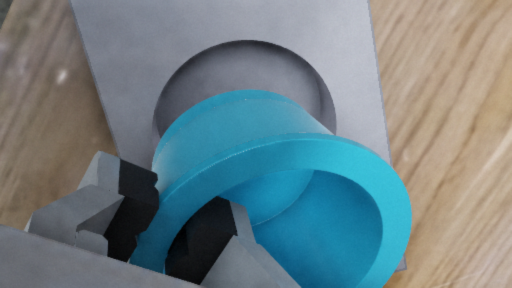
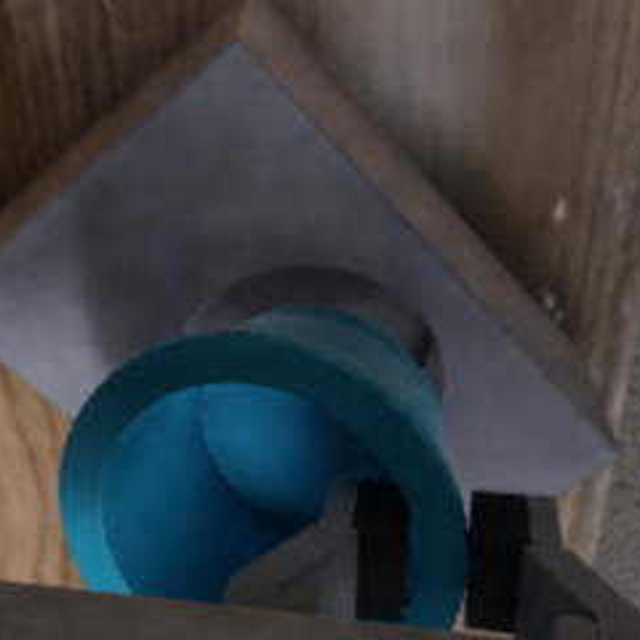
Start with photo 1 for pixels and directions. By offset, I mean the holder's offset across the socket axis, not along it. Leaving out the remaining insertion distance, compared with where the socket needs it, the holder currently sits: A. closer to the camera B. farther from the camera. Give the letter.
B
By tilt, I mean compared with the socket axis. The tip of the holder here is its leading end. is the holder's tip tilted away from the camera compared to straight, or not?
no
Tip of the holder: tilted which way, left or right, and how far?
4° to the left
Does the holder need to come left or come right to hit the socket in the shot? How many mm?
Right, 5.3 mm
